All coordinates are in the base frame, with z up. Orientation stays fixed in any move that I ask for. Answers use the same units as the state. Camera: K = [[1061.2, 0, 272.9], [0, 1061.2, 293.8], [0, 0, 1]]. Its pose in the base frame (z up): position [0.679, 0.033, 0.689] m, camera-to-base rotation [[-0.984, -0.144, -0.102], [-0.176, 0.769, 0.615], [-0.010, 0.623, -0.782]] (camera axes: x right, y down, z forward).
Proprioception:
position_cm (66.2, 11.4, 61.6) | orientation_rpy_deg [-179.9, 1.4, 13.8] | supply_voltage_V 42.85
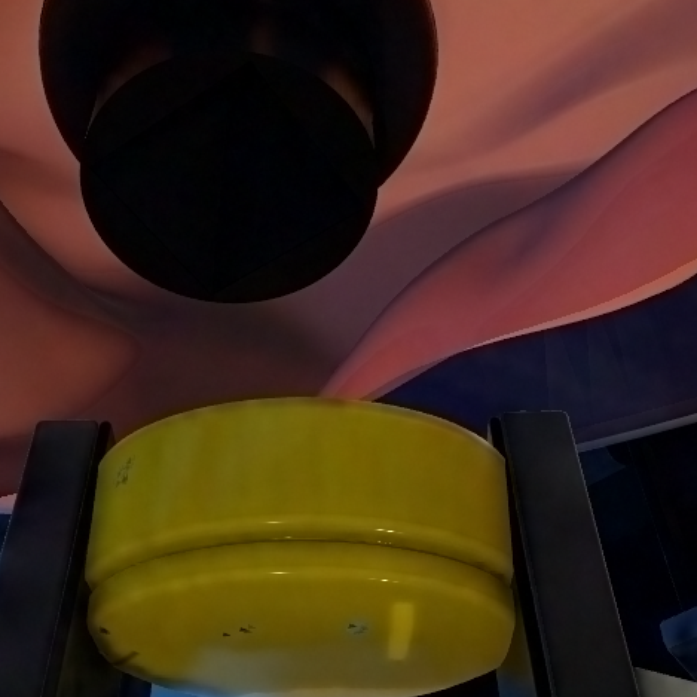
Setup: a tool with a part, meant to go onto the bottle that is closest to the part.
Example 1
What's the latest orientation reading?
[-179.9, 1.4, 13.8]
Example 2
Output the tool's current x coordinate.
66.2 cm
